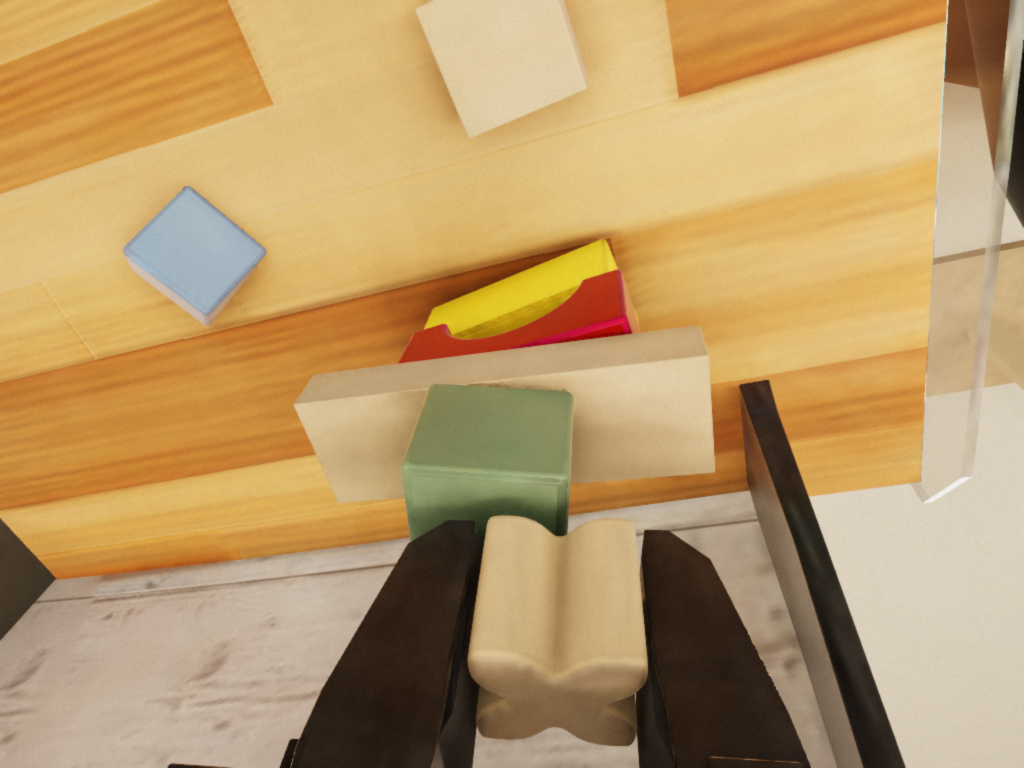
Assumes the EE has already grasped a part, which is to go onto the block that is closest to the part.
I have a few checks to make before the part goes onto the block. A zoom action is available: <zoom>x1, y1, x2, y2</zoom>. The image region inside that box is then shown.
<zoom>310, 258, 820, 768</zoom>
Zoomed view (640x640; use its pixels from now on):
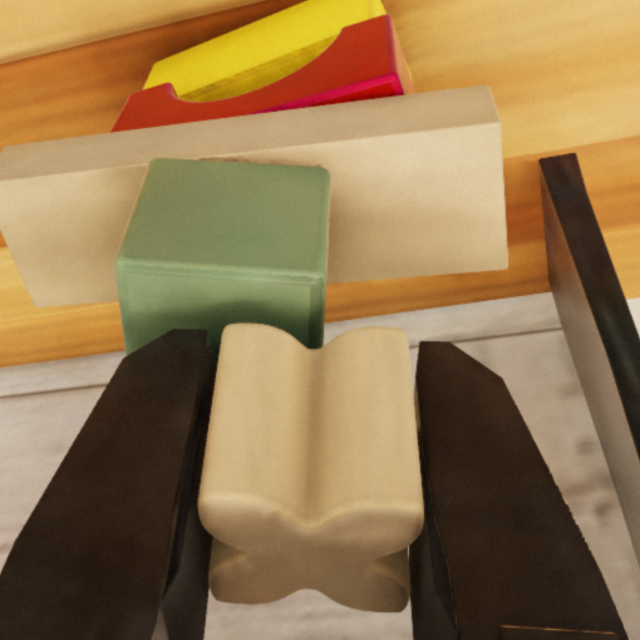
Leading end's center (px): (313, 380)
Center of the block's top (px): (221, 350)
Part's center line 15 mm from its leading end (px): (310, 480)
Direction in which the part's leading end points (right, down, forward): [0.08, -0.60, 0.79]
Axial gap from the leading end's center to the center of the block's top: 3.0 mm
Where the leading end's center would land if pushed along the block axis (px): (314, 363)
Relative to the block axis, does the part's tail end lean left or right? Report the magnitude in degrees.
1.5° right
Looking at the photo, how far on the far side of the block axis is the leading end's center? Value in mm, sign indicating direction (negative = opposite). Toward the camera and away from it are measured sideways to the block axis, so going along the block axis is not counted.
0.3
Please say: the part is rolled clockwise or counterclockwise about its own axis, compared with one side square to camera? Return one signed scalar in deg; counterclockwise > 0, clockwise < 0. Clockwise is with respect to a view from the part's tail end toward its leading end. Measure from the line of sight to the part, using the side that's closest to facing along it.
0.4
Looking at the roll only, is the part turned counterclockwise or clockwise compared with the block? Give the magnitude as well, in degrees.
1.3° counterclockwise
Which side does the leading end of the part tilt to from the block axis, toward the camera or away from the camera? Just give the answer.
Toward
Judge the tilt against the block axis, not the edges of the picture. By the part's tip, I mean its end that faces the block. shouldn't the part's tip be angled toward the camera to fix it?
no
